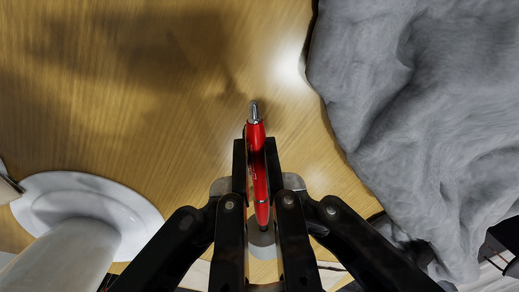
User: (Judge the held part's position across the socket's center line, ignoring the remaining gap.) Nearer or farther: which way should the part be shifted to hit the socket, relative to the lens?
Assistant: Farther
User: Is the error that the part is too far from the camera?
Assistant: No
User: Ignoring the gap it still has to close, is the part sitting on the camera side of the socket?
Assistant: Yes
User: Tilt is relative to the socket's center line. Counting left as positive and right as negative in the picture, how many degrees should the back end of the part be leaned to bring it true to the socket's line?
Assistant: 3°
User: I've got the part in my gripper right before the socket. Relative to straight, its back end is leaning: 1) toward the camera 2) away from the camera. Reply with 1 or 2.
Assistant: 1
